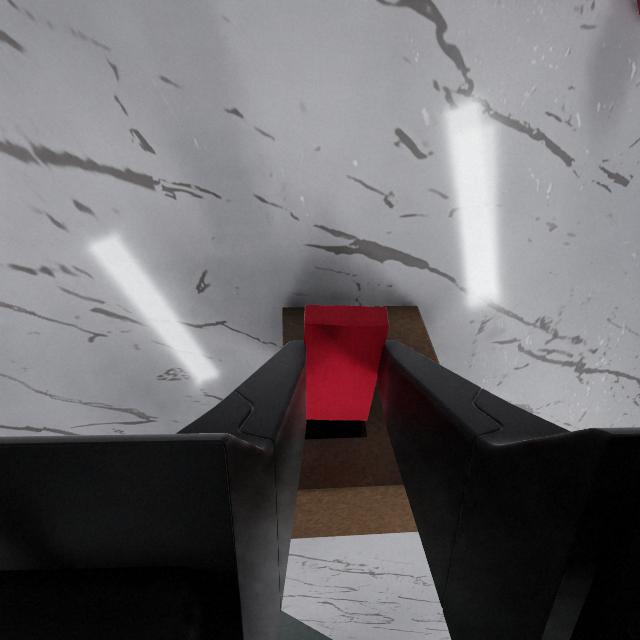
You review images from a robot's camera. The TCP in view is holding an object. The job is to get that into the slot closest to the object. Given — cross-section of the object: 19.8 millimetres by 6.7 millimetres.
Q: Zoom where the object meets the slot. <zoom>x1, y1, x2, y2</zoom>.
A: <zoom>190, 230, 430, 470</zoom>
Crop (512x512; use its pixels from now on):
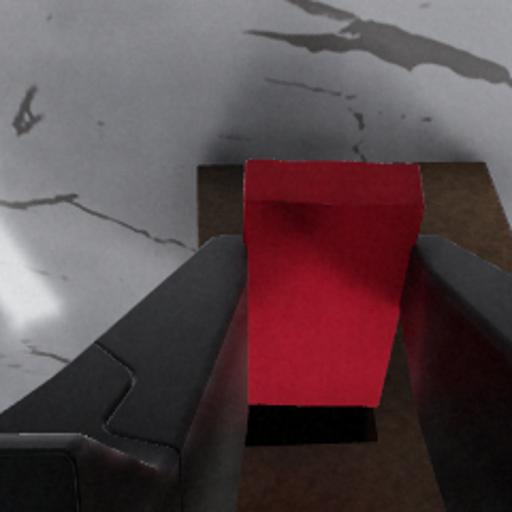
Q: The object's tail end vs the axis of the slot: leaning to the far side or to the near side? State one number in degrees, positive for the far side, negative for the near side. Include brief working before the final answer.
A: If it were straight, the object would be seen about 38° from end-on
It's seen about 31° from end-on
Its tail end leans 38 - 31 = 7° to the near side, so its leading end points to the far side
So: -7
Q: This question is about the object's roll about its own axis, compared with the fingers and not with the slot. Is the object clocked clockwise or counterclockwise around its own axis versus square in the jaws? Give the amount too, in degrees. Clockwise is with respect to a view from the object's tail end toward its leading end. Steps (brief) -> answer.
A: Across its leading end, its midline runs from (240, 385) to (377, 387)
Square in the fingers, that would run from (240, 387) to (377, 385)
So it's rolled about 2° clockwise
So: 2 deg clockwise
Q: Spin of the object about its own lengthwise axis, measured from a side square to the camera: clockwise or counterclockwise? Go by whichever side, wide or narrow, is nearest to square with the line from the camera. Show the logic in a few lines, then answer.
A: Across its leading end, its midline runs from (240, 385) to (377, 387)
Square to the camera, that would run from (241, 377) to (377, 395)
So it's rolled about 7° counterclockwise
So: counterclockwise
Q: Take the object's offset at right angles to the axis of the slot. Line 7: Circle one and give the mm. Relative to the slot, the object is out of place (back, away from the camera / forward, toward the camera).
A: Forward, toward the camera, 2.3 mm
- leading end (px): (309, 386)
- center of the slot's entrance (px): (305, 421)
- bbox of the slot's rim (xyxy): [234, 396, 378, 447]
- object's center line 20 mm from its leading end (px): (318, 306)
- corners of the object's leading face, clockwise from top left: (241, 364), (375, 367), (379, 408), (240, 405)
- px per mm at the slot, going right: 6.5
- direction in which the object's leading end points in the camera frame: [-0.04, 0.67, 0.74]
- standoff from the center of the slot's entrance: 11.4 mm
